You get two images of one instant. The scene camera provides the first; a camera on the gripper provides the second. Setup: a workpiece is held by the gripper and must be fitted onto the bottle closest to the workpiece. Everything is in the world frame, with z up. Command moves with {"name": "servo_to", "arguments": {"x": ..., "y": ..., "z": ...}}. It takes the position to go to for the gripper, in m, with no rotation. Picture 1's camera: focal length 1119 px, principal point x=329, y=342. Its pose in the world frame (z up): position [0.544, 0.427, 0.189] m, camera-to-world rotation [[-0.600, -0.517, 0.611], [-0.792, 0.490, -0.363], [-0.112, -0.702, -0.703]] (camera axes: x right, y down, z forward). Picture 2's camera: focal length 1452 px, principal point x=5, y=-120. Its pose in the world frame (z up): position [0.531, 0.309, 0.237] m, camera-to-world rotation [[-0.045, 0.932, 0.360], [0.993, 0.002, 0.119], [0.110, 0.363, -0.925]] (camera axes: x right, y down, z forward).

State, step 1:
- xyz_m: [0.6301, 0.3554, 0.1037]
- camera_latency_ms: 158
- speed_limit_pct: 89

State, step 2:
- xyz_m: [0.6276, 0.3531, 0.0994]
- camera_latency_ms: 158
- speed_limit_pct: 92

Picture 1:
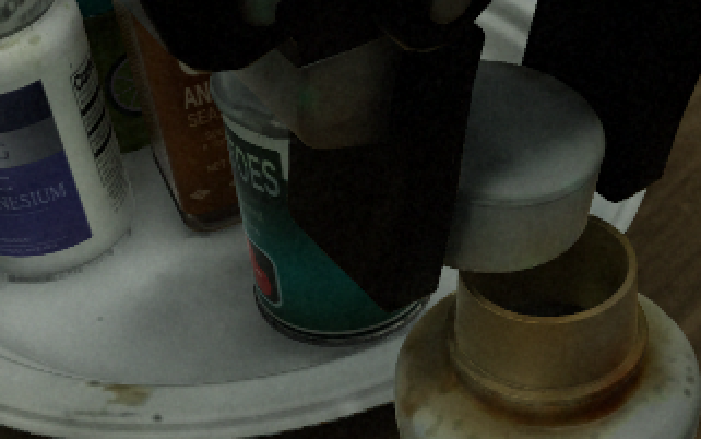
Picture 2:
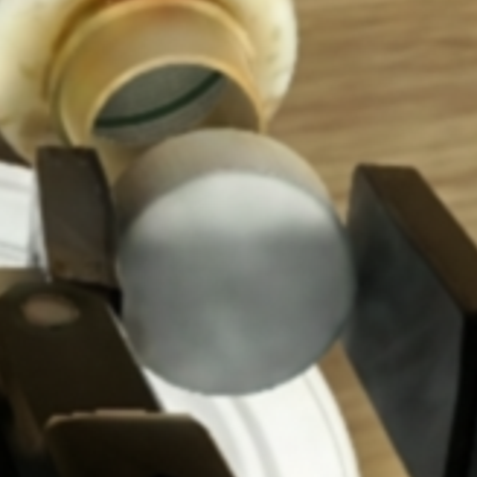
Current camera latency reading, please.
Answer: 158 ms
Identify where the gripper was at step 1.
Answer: [0.6301, 0.3554, 0.1037]
